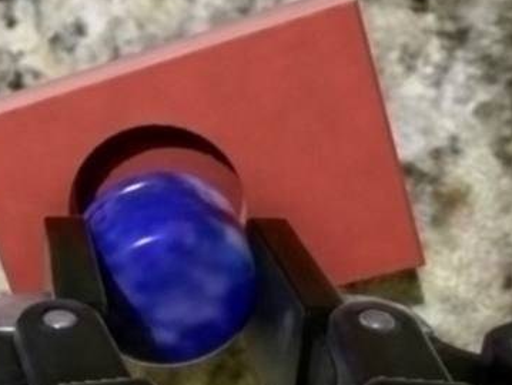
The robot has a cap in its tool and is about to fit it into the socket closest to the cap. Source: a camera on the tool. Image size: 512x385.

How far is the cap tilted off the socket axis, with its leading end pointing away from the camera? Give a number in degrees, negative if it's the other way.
-14

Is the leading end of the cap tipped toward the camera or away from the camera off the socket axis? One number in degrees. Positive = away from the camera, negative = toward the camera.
-14

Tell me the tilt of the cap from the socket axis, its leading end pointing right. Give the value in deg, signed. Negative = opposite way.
-12

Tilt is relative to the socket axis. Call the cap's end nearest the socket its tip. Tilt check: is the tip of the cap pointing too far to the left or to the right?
left

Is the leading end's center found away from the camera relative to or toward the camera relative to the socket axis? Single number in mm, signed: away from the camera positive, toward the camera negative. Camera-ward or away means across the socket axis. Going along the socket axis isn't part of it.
+3.3

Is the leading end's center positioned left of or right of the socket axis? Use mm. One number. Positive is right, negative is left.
+1.1

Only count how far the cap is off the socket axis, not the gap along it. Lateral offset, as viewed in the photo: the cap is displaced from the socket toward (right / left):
Right
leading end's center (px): (157, 243)
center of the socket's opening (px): (155, 211)
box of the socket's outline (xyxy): [68, 124, 245, 293]
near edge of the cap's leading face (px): (172, 171)
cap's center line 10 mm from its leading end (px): (165, 274)
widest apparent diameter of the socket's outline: 178 px
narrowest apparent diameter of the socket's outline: 168 px
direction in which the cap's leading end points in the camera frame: [-0.02, -0.51, 0.86]
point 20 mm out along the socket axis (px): (151, 242)
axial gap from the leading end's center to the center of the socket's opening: 9.9 mm
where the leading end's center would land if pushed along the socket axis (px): (159, 228)
